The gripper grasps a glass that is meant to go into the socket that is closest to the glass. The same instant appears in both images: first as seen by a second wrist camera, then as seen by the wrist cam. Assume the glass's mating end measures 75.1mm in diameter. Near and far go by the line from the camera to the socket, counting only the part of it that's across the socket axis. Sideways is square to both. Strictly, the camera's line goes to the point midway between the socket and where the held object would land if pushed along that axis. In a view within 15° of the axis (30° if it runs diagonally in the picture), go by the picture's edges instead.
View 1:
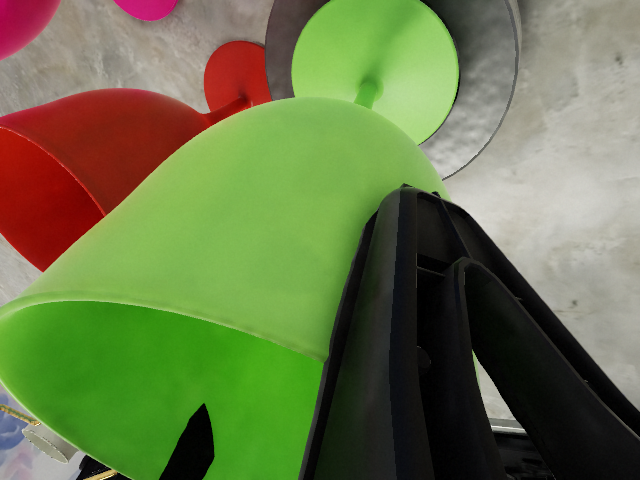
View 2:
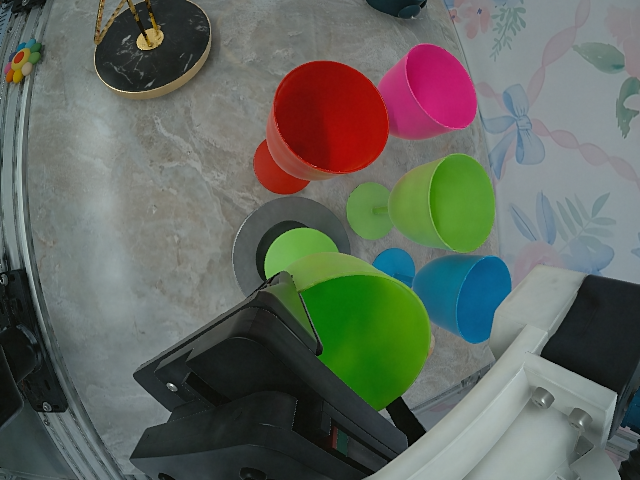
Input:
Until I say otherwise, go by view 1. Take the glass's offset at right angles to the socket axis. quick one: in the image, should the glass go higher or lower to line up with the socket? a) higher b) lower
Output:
b
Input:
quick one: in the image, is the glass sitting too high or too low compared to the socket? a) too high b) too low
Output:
a
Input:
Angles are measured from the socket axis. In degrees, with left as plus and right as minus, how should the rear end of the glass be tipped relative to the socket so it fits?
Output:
+9.1°
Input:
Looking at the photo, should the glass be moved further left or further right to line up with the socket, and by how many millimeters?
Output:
Further left, 3.8 mm
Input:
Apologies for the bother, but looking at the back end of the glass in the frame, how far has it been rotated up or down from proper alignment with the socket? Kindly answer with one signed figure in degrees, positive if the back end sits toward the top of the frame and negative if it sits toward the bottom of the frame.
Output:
-5.3°
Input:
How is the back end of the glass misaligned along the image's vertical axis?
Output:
Tilted down
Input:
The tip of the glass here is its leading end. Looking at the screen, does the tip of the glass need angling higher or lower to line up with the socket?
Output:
Lower
